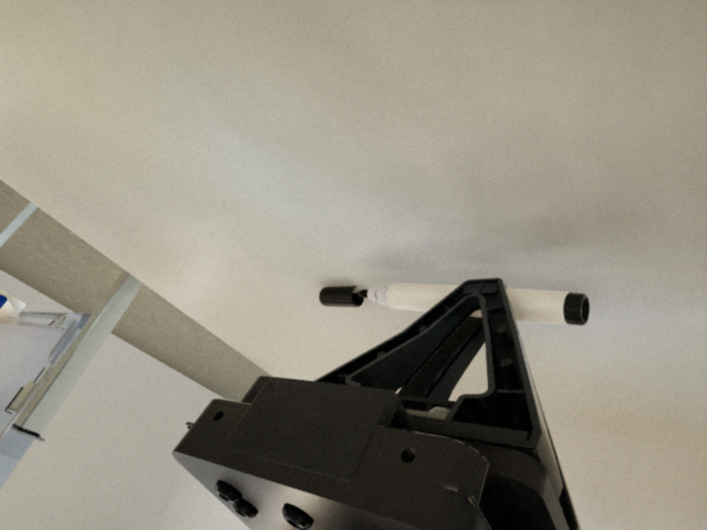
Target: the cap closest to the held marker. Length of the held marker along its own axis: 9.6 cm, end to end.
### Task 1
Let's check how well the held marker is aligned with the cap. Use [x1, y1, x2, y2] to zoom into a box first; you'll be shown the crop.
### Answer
[280, 230, 430, 380]
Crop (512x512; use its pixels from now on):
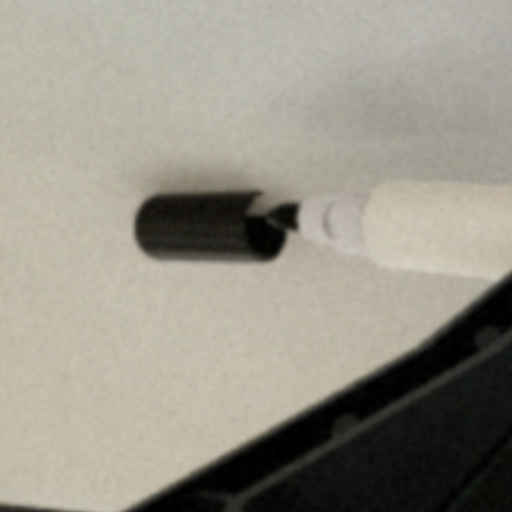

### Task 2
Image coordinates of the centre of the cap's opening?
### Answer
(266, 226)

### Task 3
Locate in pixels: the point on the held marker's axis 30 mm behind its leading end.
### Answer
(451, 228)

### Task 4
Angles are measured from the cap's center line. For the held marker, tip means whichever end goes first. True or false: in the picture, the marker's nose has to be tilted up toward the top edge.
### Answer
False

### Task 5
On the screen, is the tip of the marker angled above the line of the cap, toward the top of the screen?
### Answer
Yes

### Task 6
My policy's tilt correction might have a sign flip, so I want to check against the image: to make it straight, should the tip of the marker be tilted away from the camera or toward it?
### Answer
The tip should be tilted toward the camera.

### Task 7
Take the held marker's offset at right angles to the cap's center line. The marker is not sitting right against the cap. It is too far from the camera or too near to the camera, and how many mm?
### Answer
Too near to the camera, by 12.0 mm.

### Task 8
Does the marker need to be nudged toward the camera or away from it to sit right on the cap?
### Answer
Away from it

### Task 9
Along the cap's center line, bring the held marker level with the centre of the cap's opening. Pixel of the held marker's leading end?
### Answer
(212, 216)

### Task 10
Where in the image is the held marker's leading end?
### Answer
(269, 215)

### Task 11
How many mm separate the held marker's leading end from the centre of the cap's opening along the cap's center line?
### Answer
10.2 mm
